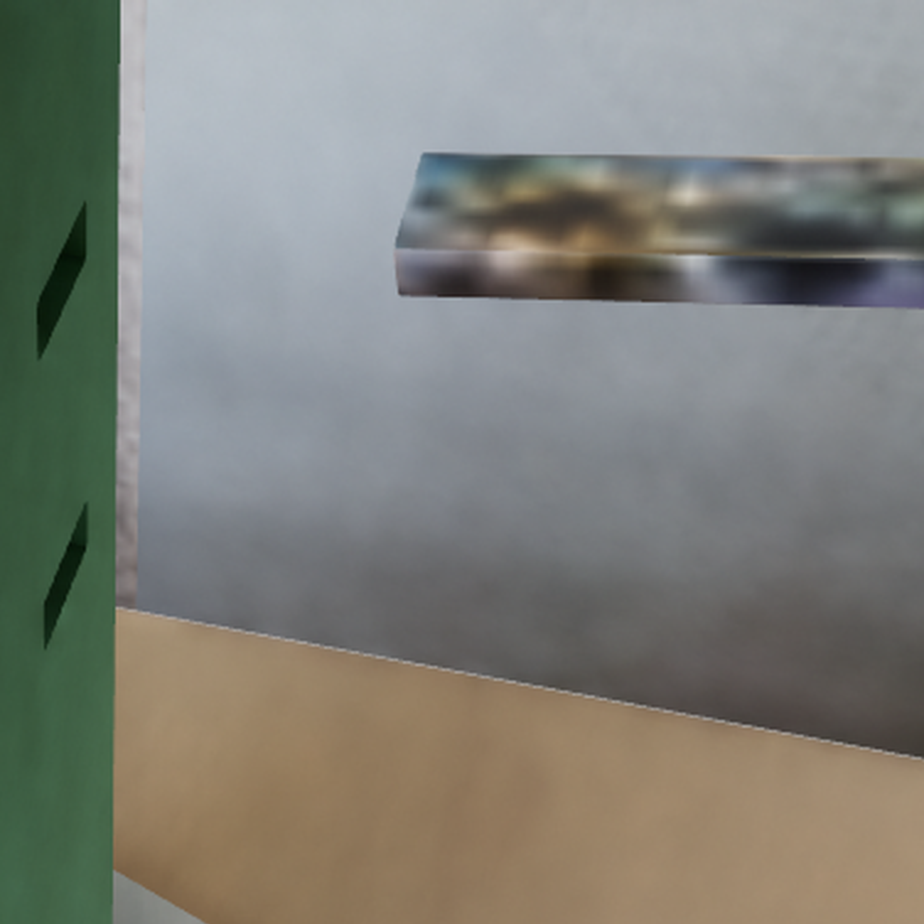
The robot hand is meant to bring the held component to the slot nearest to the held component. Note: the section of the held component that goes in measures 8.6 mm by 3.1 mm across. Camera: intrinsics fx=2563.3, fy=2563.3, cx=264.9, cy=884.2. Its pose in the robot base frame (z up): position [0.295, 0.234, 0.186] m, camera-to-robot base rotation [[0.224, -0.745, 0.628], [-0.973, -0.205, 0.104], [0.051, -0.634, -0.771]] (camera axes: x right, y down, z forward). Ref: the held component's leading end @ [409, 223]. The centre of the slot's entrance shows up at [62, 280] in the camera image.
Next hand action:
Tilt the held component's tail end 9 degrees down in the image and 7 degrees away from the camera, pivoting on its leading end. Move the held component 6 mm down in the image and 2 mm toward the camera. Then push it straight in.
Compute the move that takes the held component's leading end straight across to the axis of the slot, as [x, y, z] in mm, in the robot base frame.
[-5.2, 0.0, -3.7]
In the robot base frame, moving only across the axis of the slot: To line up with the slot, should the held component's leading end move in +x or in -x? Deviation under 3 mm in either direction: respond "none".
-x
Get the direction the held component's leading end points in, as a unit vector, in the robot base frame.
[0.00, 0.98, -0.19]
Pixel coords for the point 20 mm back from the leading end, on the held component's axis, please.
[801, 231]
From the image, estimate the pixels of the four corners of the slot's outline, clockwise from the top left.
[86, 197], [86, 258], [38, 365], [36, 303]
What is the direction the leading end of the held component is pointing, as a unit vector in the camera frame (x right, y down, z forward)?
[-0.97, -0.08, 0.25]
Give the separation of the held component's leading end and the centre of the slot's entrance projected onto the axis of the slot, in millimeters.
17 mm
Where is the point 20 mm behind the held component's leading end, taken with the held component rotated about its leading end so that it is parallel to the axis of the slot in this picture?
[792, 292]
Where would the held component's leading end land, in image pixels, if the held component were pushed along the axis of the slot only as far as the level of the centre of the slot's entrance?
[88, 164]
